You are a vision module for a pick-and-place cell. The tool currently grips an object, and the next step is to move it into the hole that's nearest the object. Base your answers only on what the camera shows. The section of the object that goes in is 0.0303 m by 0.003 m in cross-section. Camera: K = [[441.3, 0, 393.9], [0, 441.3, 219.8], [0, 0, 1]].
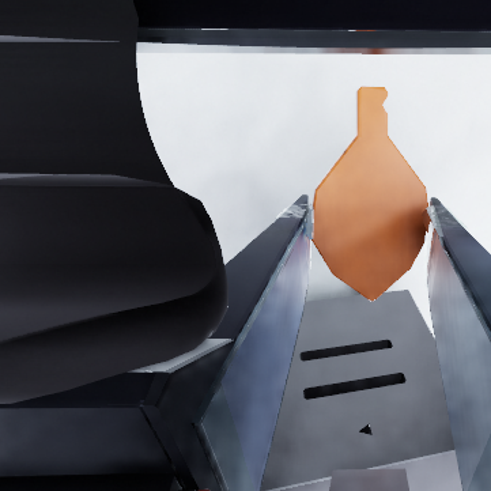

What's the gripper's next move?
Swing the object's tail end 12.3° to the near side, pivoting on its leading end. Shift the object 4.7 mm left and 1.7 mm to the far side. Then push it straight in.

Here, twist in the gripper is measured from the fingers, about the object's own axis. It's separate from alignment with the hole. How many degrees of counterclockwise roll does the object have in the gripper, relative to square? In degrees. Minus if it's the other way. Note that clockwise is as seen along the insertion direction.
12.1

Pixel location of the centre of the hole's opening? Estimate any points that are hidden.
[355, 385]

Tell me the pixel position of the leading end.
[371, 300]

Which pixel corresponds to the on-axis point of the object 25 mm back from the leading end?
[371, 212]

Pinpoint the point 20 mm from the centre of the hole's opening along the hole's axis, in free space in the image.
[355, 333]

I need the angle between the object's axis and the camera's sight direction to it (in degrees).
68.7

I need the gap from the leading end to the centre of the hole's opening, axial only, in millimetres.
32.7

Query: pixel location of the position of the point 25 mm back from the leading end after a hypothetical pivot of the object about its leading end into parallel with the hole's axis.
[372, 218]

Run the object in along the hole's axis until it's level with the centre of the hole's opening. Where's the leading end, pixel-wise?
[370, 389]

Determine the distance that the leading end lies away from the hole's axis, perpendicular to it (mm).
5.0
